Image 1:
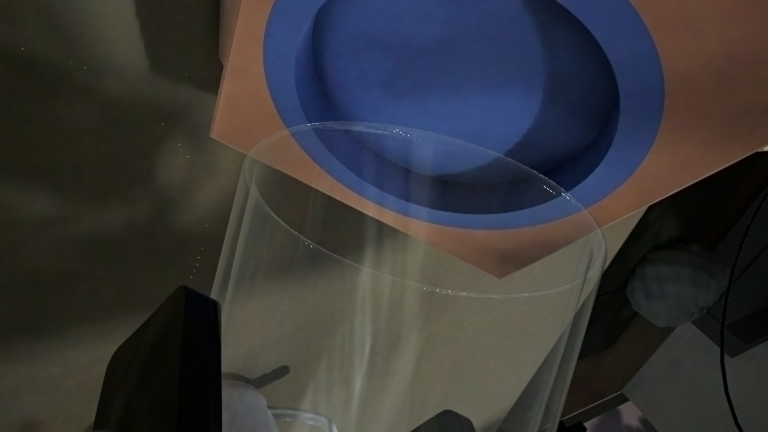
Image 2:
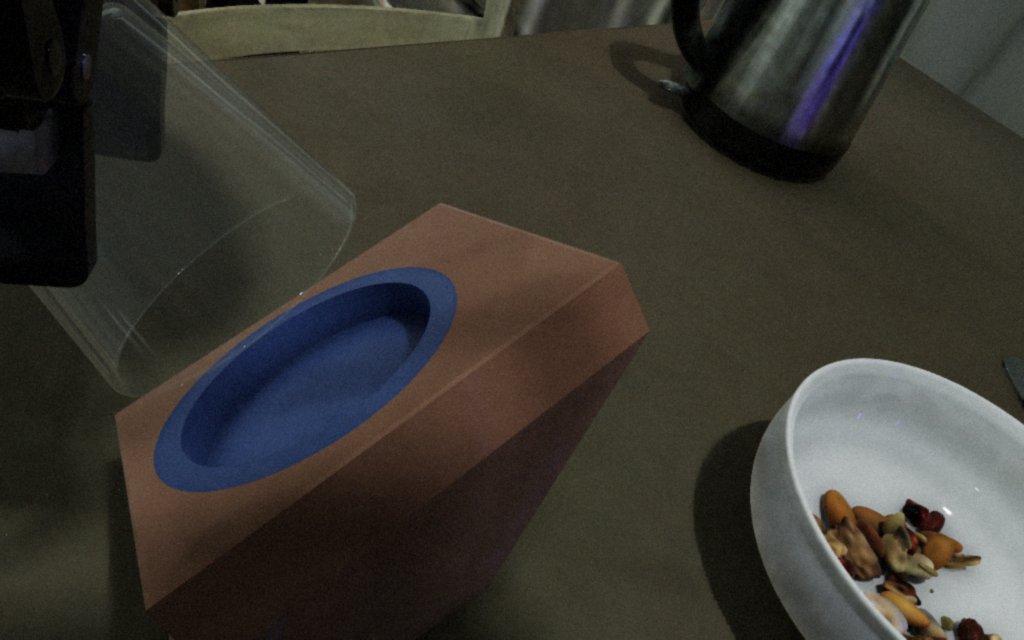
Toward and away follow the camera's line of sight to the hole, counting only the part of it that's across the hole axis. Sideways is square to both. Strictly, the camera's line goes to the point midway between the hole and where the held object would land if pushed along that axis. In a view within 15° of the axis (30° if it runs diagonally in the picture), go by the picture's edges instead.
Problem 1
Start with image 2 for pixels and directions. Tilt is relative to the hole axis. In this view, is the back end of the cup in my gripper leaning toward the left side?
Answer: Yes
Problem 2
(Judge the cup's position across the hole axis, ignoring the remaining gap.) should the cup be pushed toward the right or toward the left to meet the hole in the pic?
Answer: toward the right
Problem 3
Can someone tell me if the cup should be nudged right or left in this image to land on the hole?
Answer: It should be nudged right.
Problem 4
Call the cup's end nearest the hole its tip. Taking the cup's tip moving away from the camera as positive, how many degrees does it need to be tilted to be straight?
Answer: -4°
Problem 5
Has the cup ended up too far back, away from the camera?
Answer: No
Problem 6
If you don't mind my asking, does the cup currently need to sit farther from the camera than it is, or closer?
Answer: farther
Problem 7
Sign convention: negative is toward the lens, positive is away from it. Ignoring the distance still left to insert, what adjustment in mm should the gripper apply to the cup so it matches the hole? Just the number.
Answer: 2
